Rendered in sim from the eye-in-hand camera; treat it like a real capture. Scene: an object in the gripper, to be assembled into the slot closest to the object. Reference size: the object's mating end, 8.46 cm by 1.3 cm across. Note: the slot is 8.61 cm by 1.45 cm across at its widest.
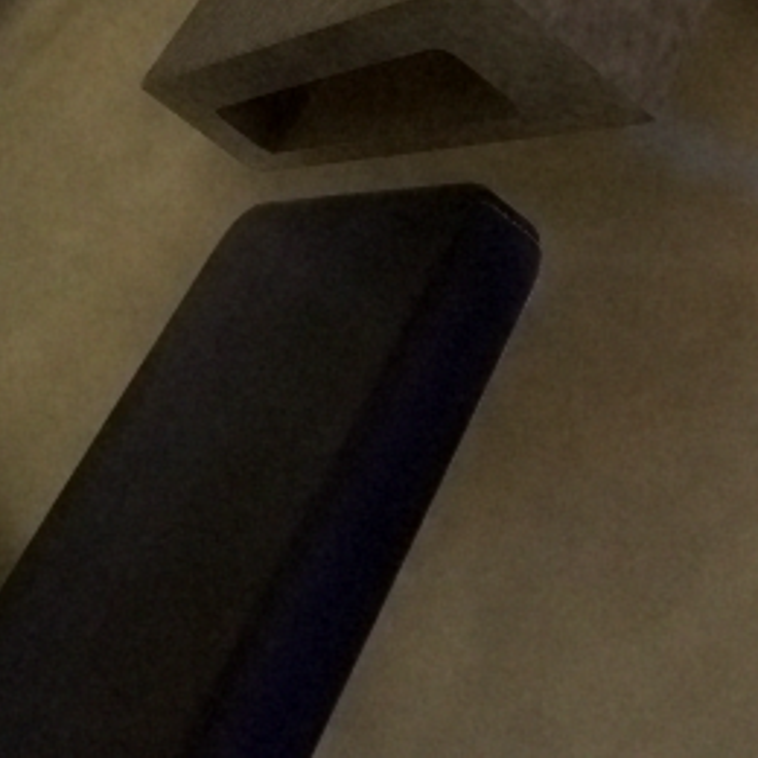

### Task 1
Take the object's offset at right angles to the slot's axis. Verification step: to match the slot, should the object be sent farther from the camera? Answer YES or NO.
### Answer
NO

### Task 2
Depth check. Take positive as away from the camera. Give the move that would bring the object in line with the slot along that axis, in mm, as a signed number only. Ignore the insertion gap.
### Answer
-2.4

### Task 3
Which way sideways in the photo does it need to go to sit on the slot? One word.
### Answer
left
